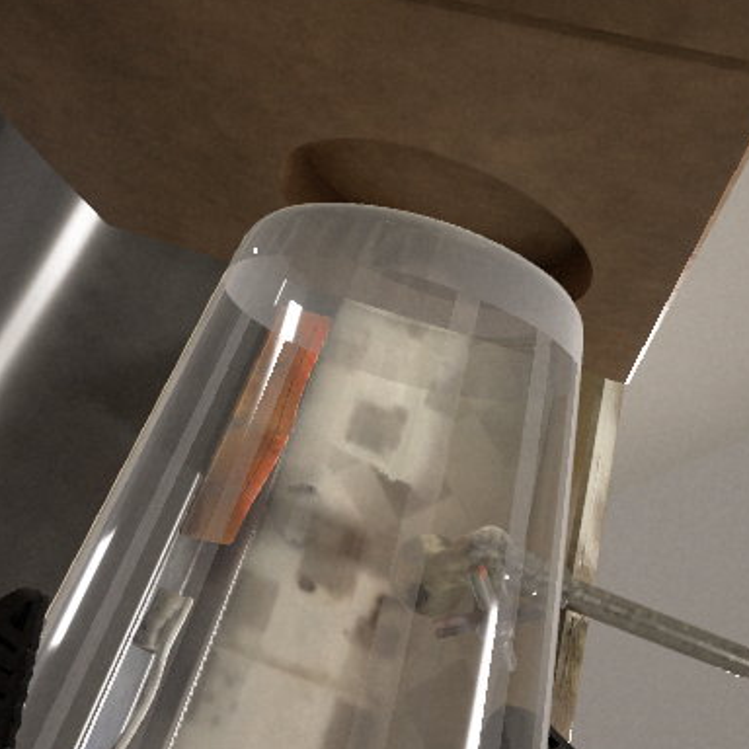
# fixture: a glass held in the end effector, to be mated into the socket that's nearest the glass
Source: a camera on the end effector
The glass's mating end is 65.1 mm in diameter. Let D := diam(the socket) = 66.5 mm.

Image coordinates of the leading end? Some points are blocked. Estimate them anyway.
(415, 279)
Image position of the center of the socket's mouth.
(430, 236)
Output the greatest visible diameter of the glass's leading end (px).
332 px
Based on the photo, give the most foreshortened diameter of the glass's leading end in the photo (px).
119 px
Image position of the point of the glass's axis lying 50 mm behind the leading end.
(334, 555)
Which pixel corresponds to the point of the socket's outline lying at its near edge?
(459, 161)
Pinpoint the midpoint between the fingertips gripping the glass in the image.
(292, 606)
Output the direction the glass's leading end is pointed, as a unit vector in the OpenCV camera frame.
[0.27, -0.90, 0.34]
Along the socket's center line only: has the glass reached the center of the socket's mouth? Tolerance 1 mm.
no
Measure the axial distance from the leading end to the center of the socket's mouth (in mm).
14.4 mm
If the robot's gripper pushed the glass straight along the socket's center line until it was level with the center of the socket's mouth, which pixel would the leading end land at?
(440, 213)
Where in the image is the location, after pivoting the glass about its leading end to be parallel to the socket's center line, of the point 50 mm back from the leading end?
(311, 547)
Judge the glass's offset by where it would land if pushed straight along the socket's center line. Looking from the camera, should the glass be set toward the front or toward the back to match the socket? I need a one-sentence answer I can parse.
It should be set toward the back.
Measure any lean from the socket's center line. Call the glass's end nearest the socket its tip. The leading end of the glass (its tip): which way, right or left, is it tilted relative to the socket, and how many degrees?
Left, 4.5°
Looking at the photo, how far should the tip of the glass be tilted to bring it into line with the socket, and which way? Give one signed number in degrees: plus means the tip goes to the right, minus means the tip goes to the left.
4.5°
